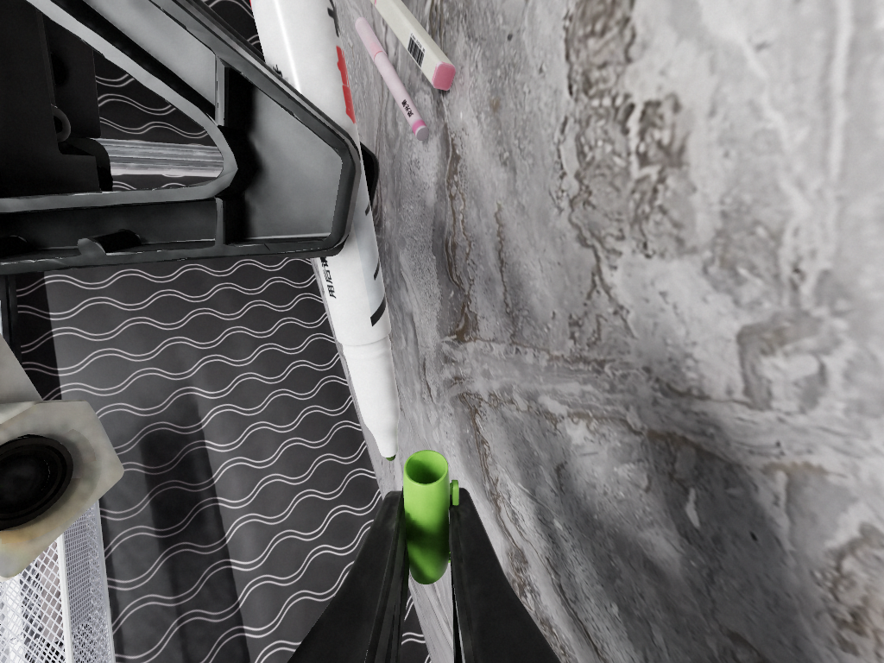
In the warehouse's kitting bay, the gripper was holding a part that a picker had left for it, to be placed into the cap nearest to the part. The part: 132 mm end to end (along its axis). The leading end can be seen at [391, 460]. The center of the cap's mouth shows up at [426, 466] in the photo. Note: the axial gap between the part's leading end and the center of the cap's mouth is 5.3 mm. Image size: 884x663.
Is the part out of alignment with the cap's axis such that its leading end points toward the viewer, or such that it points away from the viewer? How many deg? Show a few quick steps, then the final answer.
If it were straight, the part would be seen about 43° from end-on
It's seen about 45° from end-on
Its rear end leans 45 - 43 = 2° away from the viewer, so its leading end points toward the viewer
Answer: Toward, 2°
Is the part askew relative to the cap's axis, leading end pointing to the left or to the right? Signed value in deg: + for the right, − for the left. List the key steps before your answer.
Leading end at [391, 460]
50 mm back along its center line: [343, 236]
If it were straight, that would be at [369, 235]
The difference has a component of 26.5 px to the left
At about 6.33 px/mm, that's 26.5 / 6.33 = 4.2 mm
Its rear end leans asin(4.2 / 50) = 5° that way, so its leading end points to the right
Answer: 5
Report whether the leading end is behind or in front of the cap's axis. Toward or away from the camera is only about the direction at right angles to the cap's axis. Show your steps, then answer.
Leading end at [391, 460], cap at [426, 466]
Gap along the axis ≈ 5.3 mm
Pushed straight in, it lands at [393, 476]
Its miss has a component of 5.6 px toward the viewer
Scale that way ≈ 3.43 px/mm
Offset = 5.6 / 3.43 = 1.6 mm
Answer: In front
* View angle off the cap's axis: 41°
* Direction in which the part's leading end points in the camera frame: [0.09, 0.90, 0.43]
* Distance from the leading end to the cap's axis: 8.2 mm
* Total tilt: 5°
